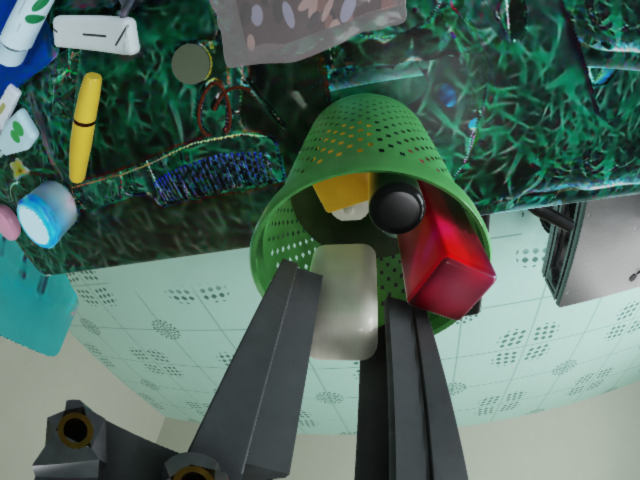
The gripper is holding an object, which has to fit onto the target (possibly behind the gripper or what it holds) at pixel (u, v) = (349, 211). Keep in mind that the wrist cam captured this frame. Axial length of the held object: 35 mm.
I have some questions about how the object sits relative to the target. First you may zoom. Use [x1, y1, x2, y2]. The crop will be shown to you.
[260, 170, 470, 380]
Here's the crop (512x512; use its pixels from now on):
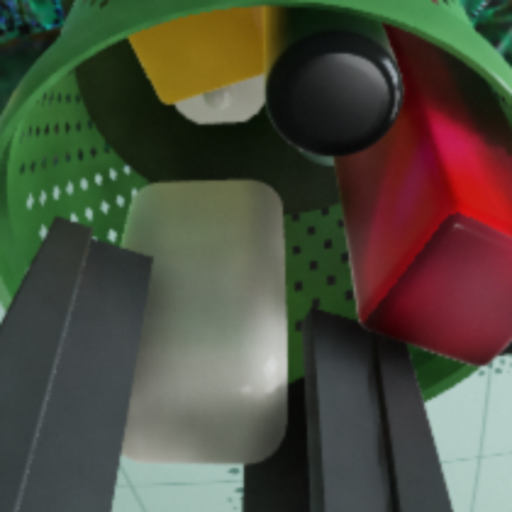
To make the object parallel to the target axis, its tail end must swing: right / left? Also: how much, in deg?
0°
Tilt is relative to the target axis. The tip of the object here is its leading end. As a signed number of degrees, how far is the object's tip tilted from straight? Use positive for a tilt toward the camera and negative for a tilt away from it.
-5°
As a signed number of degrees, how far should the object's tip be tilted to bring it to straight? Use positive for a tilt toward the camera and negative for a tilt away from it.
+5°
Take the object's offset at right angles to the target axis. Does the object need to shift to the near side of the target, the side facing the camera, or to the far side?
far
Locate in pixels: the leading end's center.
x=208, y=238
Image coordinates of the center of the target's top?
x=217, y=101
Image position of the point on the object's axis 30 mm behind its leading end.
x=194, y=397
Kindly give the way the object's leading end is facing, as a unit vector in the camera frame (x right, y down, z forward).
[0.11, -0.55, 0.83]
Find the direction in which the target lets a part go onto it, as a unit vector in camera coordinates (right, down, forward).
[0.11, -0.61, 0.78]
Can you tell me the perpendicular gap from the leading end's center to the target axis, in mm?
8.0 mm
